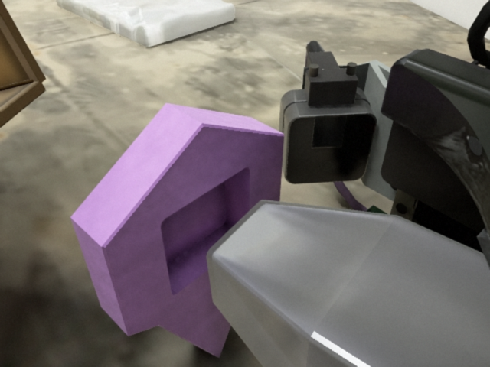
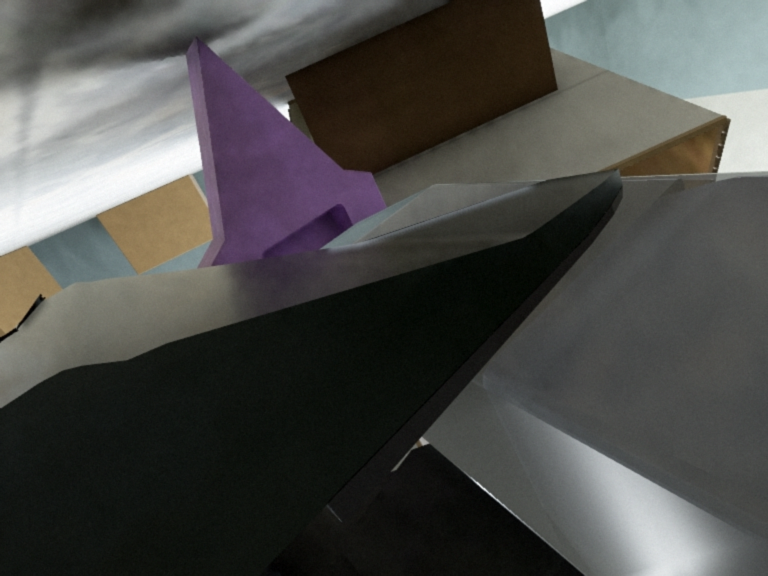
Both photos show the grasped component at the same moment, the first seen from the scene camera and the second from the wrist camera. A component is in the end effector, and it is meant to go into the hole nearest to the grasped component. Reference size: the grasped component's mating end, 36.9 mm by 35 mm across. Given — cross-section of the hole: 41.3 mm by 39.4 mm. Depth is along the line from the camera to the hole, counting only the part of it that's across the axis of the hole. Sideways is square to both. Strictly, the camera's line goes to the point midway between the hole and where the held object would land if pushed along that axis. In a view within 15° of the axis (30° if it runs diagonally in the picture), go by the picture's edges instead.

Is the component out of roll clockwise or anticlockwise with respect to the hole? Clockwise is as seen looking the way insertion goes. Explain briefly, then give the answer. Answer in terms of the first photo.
Across its leading end, its midline runs from x=208, y=281 to x=264, y=224
Matched to the hole, that would run from x=208, y=279 to x=264, y=226
So it's rolled about 3° anticlockwise
Answer: anticlockwise
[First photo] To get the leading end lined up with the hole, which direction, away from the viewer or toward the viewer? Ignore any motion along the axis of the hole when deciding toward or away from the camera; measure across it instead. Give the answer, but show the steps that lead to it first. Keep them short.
The first photo: leading end at x=238, y=251, hole at x=210, y=231
The second photo: leading end at x=347, y=272, hole at x=325, y=267
Let g be the gap along the axis, d the offset away from the first photo's camera, and s the offset downward in the first photo
s ≈ -0.2 mm
In the first photo it looks 11.8 mm out along the axis: 0.84 g + 0.54 d = 11.8
In the second photo it looks 8.8 mm out along the axis: 0.47 g - 0.85 d + 0.25 s = 8.8
Solving: g = 15.3 mm, d = -2.0 mm
Answer: away
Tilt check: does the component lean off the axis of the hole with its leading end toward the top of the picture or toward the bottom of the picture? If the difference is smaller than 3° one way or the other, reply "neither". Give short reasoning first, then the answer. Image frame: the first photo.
Leading end at x=238, y=251
50 mm back along its center line: x=370, y=328
If it were straight, that would be at x=360, y=342
The difference has a component of 17.0 px toward the top of the picture
At about 3.43 px/mm, that's 17.0 / 3.43 = 5.0 mm
Its back end leans asin(5.0 / 50) = 6° that way, so its leading end points toward the bottom of the picture
Answer: down
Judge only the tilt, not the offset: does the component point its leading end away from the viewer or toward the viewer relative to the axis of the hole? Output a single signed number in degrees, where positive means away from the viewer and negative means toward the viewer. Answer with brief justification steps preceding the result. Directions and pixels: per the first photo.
Leading end at x=238, y=251
50 mm back along its center line: x=370, y=328
If it were straight, that would be at x=360, y=342
The difference has a component of 1.7 px away from the viewer
At about 0.66 px/mm, that's 1.7 / 0.66 = 2.6 mm
Its back end leans asin(2.6 / 50) = 3° that way, so its leading end points toward the viewer
Answer: -3
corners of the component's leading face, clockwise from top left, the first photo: x=204, y=252, x=263, y=195, x=264, y=250, x=212, y=306
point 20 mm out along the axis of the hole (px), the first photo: x=249, y=260
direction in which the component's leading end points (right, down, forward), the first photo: [-0.79, -0.39, 0.47]
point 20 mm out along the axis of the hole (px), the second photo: x=350, y=271
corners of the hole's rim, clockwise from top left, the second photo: x=259, y=253, x=341, y=201, x=379, y=278, x=309, y=333
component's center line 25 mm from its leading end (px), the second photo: x=379, y=284
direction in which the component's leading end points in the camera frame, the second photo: [-0.51, -0.19, 0.84]
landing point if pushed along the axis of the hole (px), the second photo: x=329, y=269
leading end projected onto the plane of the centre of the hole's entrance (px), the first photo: x=208, y=229
